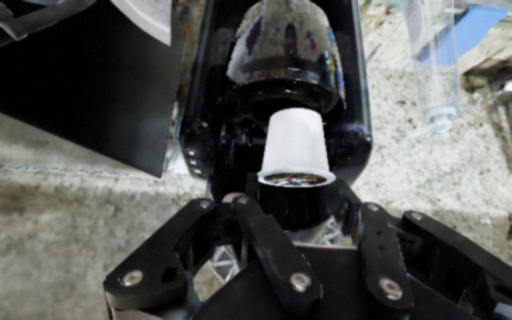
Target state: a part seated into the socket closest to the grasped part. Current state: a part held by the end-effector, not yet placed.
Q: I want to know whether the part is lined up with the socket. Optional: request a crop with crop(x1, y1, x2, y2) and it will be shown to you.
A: crop(190, 50, 350, 210)
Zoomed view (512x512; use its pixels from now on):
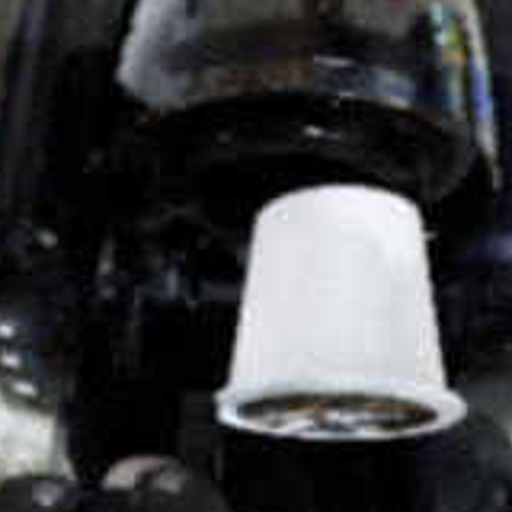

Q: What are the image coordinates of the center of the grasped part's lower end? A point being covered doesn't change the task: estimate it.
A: (336, 225)

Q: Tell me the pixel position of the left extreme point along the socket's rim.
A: (189, 199)

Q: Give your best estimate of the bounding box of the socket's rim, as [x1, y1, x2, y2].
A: [189, 153, 387, 239]

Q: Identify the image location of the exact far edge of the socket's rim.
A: (288, 239)

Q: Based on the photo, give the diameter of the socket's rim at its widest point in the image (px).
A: 198 px

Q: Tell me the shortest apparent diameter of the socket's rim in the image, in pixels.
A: 86 px

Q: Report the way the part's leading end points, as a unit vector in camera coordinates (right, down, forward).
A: [0.05, -0.96, 0.27]

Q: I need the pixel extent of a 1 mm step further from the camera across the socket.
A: 1.8

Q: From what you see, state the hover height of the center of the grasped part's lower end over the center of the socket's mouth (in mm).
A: 9.9 mm

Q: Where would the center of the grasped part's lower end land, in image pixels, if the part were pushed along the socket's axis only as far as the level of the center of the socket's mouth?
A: (338, 184)

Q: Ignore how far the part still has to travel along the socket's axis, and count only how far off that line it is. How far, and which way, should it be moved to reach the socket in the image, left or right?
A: 11.6 mm left

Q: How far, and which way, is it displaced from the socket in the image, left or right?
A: 11.6 mm right

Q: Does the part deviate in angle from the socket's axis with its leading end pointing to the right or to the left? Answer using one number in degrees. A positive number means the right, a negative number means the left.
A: -1

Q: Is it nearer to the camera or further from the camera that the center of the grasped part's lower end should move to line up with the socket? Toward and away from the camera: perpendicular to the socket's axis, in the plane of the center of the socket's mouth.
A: further

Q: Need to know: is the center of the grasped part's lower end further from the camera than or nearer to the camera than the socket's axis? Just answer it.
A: nearer
